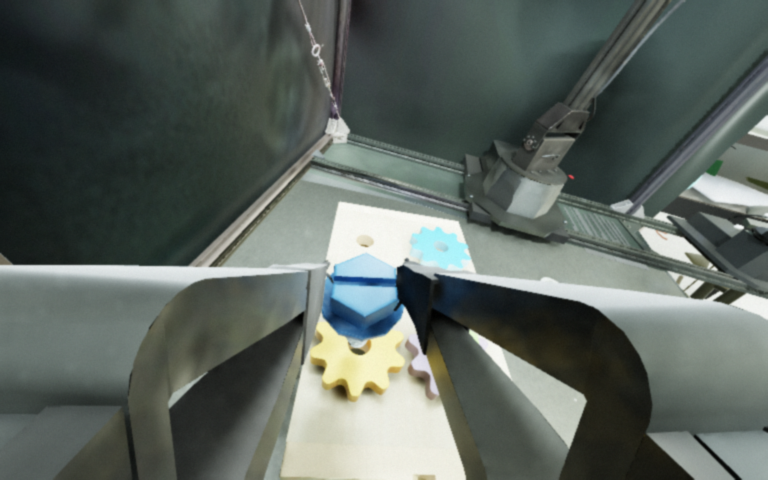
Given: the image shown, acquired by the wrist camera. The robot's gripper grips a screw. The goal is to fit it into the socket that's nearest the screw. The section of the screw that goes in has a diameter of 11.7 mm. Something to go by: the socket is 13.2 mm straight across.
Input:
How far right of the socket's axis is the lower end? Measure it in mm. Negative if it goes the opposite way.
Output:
-1.9

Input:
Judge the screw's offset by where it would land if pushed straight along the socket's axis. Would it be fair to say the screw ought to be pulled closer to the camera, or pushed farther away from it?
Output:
pushed

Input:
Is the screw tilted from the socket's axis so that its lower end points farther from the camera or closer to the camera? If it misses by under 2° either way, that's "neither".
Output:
farther

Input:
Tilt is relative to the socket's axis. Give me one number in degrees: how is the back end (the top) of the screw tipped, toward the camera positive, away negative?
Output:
+9°

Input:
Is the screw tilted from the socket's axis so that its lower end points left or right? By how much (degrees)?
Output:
2° right

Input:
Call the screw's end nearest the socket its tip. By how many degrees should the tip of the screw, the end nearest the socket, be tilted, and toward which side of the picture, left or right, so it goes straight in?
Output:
2° to the left

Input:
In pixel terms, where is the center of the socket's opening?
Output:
(359, 343)

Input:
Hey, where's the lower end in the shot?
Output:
(357, 338)

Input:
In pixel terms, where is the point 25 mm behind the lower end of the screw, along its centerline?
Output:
(360, 318)

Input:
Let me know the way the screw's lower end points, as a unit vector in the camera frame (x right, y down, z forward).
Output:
[-0.13, 0.63, 0.77]

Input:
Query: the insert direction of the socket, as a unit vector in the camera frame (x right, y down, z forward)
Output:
[-0.20, 0.73, 0.66]

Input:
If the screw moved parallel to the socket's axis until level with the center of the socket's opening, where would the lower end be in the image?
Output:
(354, 349)

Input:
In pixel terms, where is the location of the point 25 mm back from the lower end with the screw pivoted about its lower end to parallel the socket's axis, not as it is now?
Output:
(364, 311)

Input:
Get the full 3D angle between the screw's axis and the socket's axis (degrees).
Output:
9
